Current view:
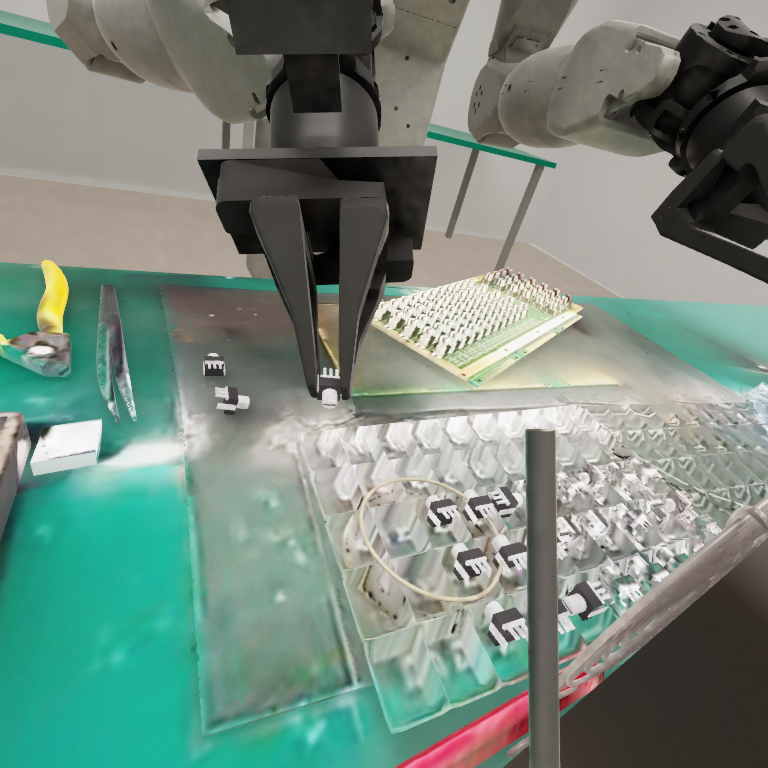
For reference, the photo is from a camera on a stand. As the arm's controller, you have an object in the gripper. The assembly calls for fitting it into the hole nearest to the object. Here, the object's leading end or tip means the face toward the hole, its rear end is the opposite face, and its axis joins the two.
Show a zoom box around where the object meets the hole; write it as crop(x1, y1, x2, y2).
crop(250, 350, 400, 500)
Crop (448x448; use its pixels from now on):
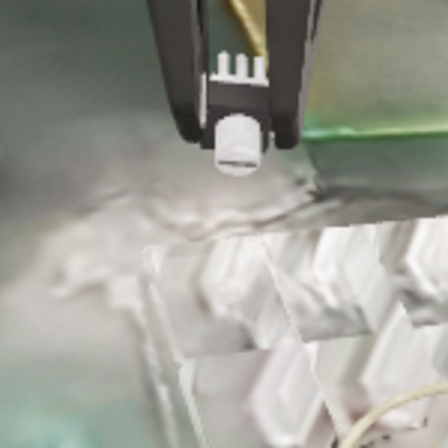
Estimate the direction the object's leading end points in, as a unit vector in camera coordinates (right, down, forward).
[-0.22, 0.66, 0.72]
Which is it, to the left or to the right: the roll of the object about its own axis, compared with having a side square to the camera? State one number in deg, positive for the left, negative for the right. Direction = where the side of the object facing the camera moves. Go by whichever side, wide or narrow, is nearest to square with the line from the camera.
-9
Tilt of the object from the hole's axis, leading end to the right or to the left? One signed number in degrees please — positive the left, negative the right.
0
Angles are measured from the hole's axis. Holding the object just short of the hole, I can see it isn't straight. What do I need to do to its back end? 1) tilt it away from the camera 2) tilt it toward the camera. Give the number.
1
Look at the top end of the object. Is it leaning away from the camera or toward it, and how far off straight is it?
Toward the camera, 13 degrees
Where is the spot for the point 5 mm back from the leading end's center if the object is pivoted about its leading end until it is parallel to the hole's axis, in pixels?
(239, 111)
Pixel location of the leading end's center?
(233, 139)
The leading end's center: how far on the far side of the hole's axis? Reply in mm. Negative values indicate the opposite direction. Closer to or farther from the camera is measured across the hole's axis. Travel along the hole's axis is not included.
6
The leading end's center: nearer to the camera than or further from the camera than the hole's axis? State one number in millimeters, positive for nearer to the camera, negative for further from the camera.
-6
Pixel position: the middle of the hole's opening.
(219, 295)
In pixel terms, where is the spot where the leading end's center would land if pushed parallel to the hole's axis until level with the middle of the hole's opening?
(205, 267)
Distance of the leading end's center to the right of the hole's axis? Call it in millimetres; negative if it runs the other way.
-3
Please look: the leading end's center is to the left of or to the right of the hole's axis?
Left
